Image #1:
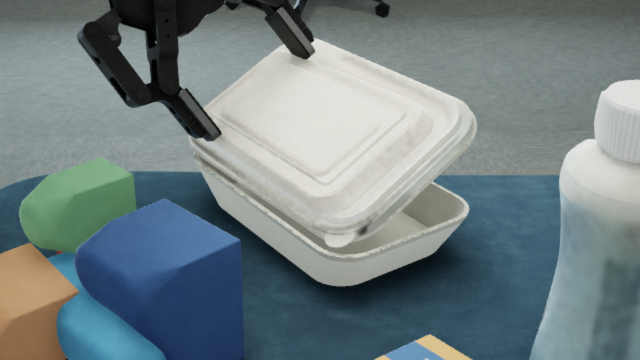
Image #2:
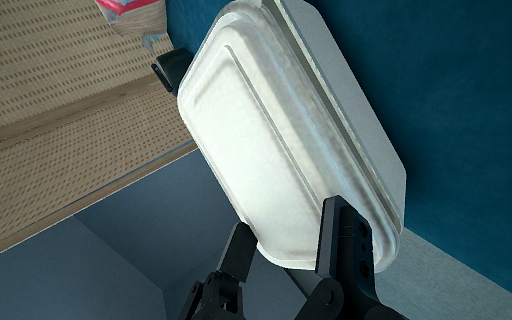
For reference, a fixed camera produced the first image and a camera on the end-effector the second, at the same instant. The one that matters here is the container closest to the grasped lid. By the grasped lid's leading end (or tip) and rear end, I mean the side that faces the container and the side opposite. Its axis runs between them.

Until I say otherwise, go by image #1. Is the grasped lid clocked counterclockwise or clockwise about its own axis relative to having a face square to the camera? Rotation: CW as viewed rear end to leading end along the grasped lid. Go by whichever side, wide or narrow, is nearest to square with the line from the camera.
Counterclockwise
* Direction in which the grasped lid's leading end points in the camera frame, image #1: [0.35, 0.67, 0.66]
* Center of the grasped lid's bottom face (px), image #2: (265, 159)
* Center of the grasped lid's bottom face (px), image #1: (323, 132)
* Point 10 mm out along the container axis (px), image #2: (281, 137)
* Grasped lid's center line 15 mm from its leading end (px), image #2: (253, 166)

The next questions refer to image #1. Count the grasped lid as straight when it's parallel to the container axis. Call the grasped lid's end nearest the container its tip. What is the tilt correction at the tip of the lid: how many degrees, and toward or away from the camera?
17.7° toward the camera
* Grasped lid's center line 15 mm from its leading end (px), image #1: (315, 115)
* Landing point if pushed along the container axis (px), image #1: (323, 172)

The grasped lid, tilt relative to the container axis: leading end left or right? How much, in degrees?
20.5° right

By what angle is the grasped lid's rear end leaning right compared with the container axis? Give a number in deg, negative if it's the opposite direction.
-20.5
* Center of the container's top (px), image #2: (290, 132)
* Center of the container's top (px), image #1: (324, 178)
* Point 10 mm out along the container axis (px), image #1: (324, 164)

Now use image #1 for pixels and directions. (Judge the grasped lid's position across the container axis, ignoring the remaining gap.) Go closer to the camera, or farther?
Closer.
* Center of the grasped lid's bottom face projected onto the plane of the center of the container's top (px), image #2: (293, 142)

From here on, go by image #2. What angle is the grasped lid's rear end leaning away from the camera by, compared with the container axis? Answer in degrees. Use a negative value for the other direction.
-26.8

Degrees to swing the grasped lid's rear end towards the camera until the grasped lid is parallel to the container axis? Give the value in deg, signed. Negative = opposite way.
-26.8
